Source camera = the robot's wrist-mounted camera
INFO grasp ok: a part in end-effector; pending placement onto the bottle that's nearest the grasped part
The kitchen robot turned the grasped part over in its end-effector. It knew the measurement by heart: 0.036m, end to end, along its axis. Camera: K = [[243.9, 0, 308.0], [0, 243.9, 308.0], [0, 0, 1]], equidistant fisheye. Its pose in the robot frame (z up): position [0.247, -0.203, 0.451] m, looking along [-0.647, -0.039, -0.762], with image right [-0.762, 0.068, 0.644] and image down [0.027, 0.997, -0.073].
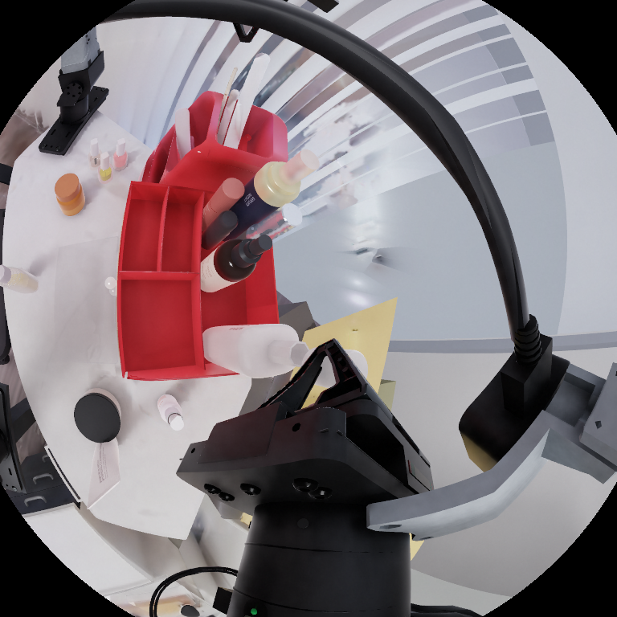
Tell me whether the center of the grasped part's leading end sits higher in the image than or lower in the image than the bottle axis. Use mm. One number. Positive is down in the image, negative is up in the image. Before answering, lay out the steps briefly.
Leading end at (317, 365), bottle at (299, 354)
Gap along the axis ≈ 21.8 mm
Pushed straight on, it lands at (298, 362)
Its miss has a component of 8.9 px down in the image
Scale that way ≈ 1.32 px/mm
Offset = 8.9 / 1.32 = 6.7 mm
So: 6.7
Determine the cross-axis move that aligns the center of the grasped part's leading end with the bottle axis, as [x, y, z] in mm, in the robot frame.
[-2.2, -6.4, 0.0]
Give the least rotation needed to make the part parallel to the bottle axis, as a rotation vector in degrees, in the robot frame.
[-1, -7, 0]
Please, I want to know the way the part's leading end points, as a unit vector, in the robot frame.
[-0.12, 0.02, -0.99]
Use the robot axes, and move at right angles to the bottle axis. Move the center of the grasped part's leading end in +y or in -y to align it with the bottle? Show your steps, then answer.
Move down in the image ≈ -6.8 mm, along [0.26, 0.96, 0.00]
Move away from the camera ≈ 0.5 mm, along [-0.96, 0.26, 0.00]
y: -6.8 × 0.96 + 0.5 × 0.26 = -6.4 mm
So: -y
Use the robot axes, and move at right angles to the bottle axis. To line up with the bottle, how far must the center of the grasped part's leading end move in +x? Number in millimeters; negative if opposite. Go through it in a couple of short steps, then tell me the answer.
Move down in the image ≈ -6.8 mm, along [0.26, 0.96, 0.00]
Move away from the camera ≈ 0.5 mm, along [-0.96, 0.26, 0.00]
x: -6.8 × 0.26 + 0.5 × -0.96 = -2.2 mm
So: -2.2
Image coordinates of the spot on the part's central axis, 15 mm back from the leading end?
(331, 368)
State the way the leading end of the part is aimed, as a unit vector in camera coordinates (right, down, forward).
[-0.55, 0.09, 0.83]
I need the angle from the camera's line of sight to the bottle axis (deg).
38 degrees
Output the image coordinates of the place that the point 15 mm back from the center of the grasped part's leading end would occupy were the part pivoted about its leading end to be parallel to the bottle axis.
(333, 368)
